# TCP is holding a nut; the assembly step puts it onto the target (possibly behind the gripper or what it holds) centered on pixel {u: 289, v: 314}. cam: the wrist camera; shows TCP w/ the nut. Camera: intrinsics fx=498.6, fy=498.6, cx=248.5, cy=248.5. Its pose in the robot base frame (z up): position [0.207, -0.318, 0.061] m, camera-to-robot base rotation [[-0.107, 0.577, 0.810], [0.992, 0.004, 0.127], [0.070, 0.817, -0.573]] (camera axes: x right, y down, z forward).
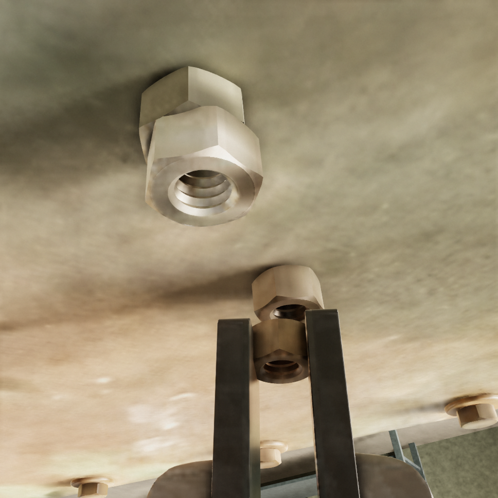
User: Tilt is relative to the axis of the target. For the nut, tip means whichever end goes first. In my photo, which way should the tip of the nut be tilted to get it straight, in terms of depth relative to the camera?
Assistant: Toward the camera
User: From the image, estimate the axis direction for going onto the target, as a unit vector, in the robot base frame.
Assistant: [0.00, 0.00, -1.00]
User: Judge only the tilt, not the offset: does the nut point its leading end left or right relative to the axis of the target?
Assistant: Right
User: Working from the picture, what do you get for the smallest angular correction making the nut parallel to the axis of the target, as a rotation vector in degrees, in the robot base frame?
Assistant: [-4, 4, 0]
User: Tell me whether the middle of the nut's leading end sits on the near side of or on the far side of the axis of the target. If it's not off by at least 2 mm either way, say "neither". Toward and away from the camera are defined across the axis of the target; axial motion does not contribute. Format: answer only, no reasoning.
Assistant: Far side
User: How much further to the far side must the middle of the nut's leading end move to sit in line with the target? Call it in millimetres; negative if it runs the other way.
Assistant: -3
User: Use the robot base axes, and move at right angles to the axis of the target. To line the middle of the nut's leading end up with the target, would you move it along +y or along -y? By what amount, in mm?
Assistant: +y, 2 mm
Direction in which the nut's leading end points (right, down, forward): [0.00, -0.77, 0.64]
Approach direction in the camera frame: [-0.07, -0.82, 0.57]
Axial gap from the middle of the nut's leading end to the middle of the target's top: 3 mm
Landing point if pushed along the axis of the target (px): (278, 322)
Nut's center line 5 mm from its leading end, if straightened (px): (282, 355)
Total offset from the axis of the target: 4 mm
